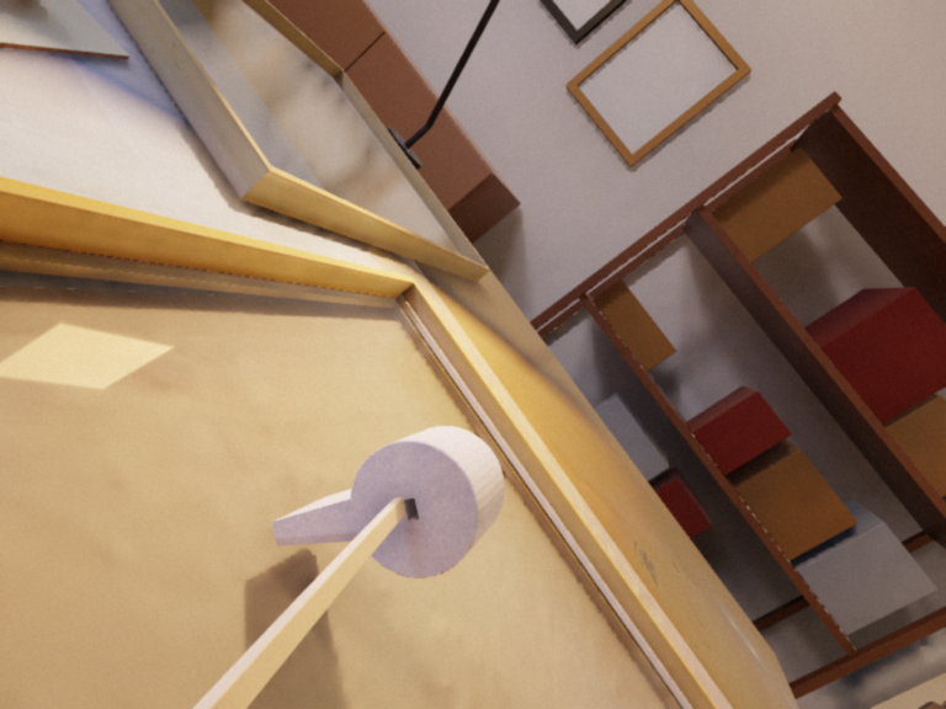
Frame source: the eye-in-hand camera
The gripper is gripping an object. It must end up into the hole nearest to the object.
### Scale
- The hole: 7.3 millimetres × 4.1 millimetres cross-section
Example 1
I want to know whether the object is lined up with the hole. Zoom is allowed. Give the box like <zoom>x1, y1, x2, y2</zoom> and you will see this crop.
<zoom>320, 450, 450, 580</zoom>
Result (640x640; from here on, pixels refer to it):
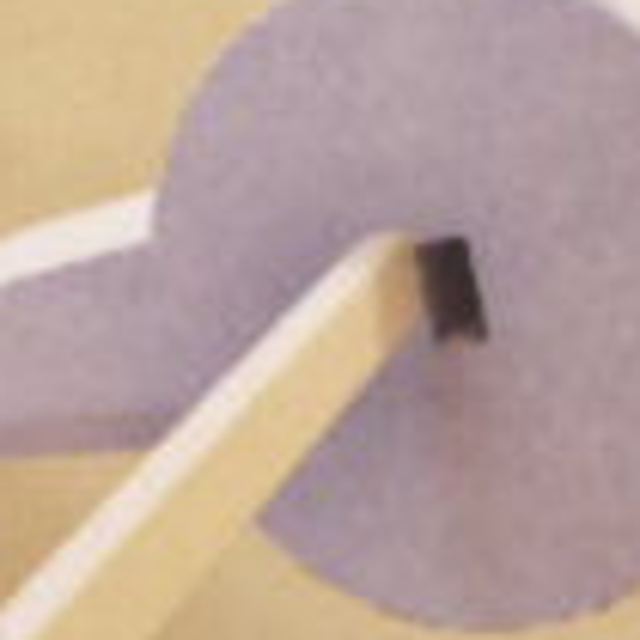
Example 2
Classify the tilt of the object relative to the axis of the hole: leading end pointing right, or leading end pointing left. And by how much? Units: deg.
Left, 9.2°
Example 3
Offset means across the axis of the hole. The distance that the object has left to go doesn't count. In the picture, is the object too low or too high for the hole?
It's too high in the picture.
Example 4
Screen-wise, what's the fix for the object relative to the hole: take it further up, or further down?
Take it further down on the screen.
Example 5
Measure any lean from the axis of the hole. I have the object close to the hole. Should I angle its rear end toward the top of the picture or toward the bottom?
Top
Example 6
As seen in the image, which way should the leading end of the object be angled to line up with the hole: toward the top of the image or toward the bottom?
bottom
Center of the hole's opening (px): [451, 292]
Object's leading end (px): [393, 276]
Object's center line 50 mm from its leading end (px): [129, 587]
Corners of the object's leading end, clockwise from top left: [361, 237], [406, 229], [424, 315], [379, 322]
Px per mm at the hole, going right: 13.5
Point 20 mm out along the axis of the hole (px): [323, 380]
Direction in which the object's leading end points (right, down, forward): [0.14, -0.05, 0.99]
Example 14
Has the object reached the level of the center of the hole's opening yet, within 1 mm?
No
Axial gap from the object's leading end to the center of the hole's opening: 5 mm
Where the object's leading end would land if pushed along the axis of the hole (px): [420, 258]
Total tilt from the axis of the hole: 9.4°
